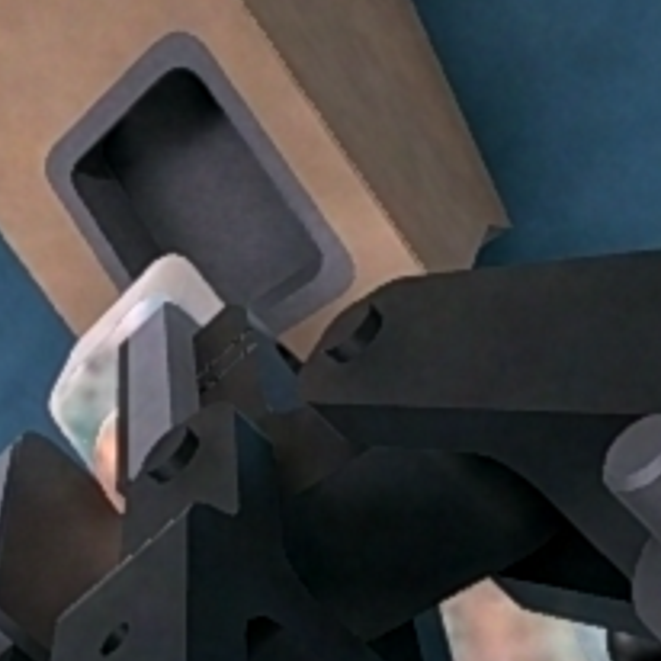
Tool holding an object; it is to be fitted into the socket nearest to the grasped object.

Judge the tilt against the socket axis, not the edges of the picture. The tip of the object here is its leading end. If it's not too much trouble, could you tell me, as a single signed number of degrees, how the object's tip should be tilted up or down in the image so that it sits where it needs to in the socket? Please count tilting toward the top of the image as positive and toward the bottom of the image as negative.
+8°
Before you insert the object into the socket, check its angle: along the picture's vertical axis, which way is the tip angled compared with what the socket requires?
Down
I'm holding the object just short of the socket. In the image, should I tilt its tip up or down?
Up
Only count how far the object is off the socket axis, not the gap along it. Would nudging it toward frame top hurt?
No
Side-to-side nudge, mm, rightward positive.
-2.5 mm
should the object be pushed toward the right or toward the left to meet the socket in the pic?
toward the left
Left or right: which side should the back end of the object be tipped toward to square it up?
Left
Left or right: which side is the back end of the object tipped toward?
Right
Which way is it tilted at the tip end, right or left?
left
